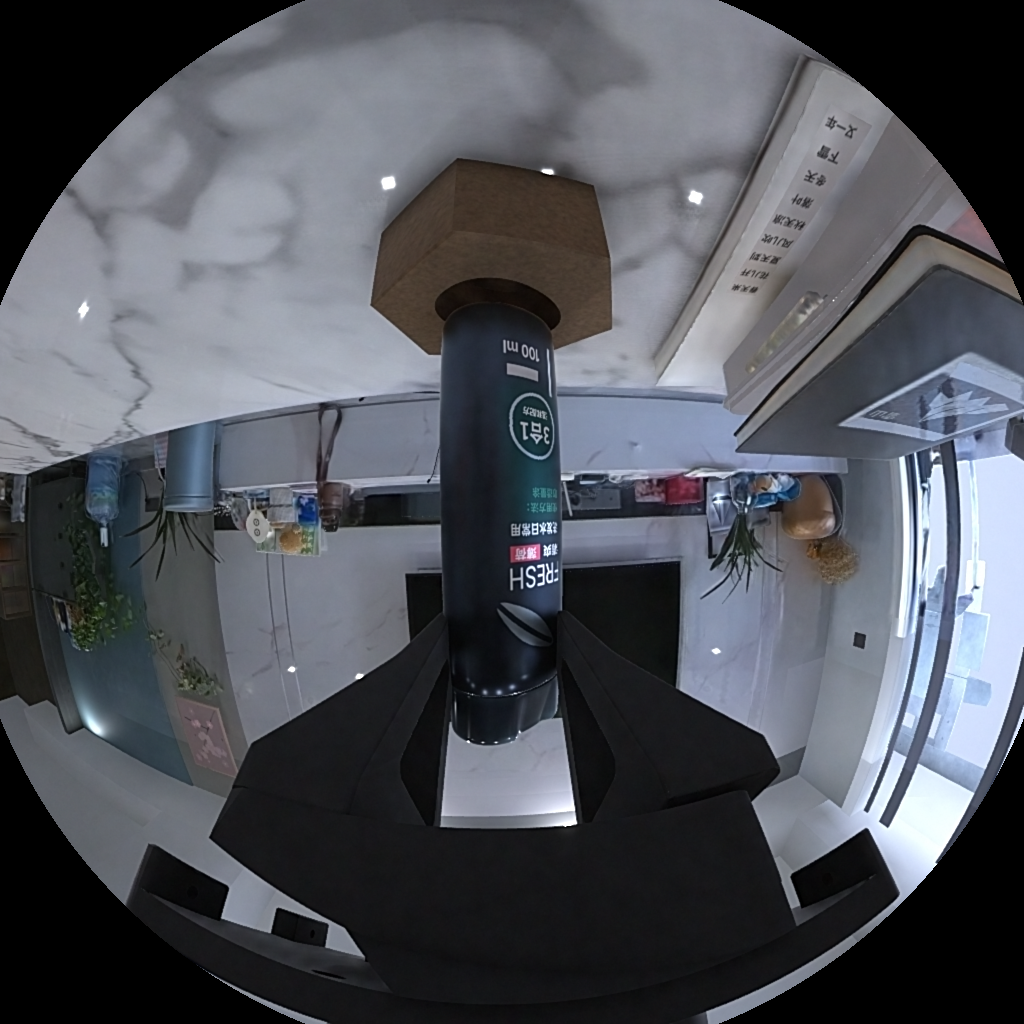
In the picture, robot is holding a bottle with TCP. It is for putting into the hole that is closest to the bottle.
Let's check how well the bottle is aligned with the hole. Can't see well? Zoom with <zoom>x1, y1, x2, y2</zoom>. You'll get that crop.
<zoom>280, 120, 830, 670</zoom>
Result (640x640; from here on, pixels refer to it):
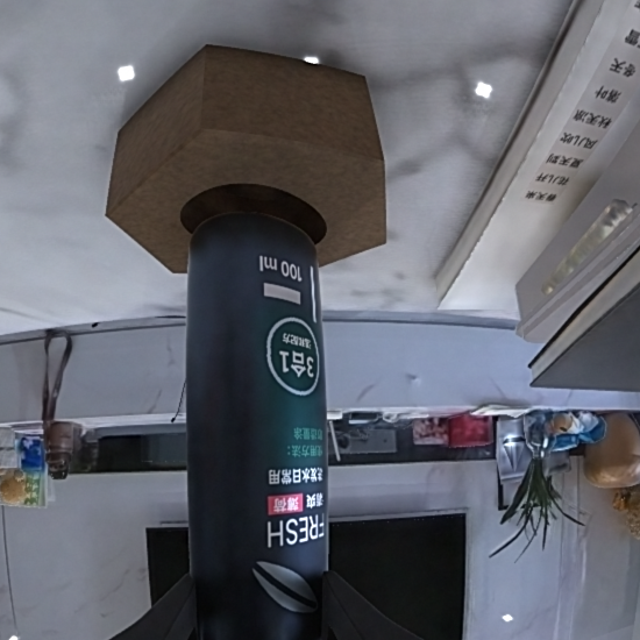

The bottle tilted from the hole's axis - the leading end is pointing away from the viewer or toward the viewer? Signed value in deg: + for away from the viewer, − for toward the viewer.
-1

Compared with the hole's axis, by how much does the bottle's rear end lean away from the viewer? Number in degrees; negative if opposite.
+1

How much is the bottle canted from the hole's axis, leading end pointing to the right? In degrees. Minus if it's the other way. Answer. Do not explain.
+1

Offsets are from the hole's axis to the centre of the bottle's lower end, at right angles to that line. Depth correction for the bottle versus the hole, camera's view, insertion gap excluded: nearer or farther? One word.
nearer

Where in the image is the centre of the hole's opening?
[256, 224]

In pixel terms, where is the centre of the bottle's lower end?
[255, 236]

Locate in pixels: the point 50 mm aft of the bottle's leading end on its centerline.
[258, 412]

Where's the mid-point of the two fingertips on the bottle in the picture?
[261, 589]

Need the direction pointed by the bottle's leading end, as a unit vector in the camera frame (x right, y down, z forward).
[-0.02, -1.00, 0.01]

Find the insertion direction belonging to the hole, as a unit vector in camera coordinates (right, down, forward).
[-0.04, -1.00, 0.03]

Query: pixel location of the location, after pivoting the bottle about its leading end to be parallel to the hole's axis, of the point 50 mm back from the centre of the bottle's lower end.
[260, 411]

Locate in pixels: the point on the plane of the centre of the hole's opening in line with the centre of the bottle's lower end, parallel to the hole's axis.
[254, 231]
